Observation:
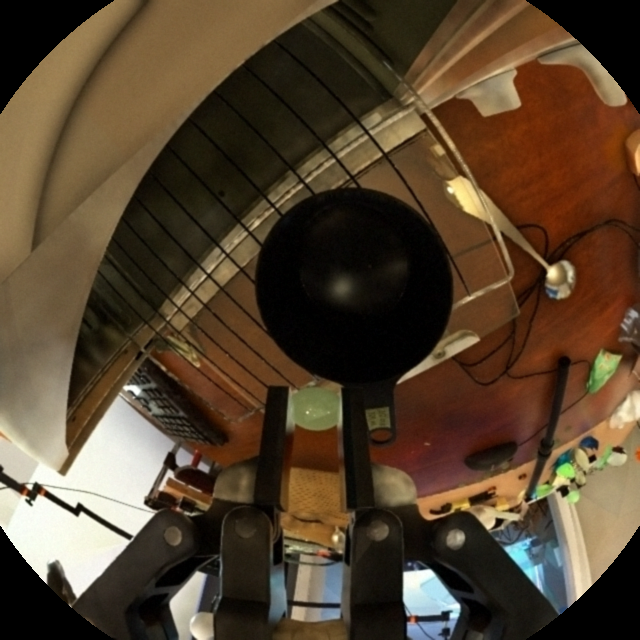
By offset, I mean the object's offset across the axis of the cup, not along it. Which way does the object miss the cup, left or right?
left

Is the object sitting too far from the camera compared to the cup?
Yes

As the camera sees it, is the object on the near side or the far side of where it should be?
the far side

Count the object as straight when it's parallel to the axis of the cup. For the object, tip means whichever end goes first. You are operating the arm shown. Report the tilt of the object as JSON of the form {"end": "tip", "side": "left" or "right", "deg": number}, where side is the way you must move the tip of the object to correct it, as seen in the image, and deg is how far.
{"end": "tip", "side": "right", "deg": 5}

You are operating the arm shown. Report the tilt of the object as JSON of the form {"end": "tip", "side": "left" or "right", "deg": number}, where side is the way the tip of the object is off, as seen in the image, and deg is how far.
{"end": "tip", "side": "left", "deg": 5}
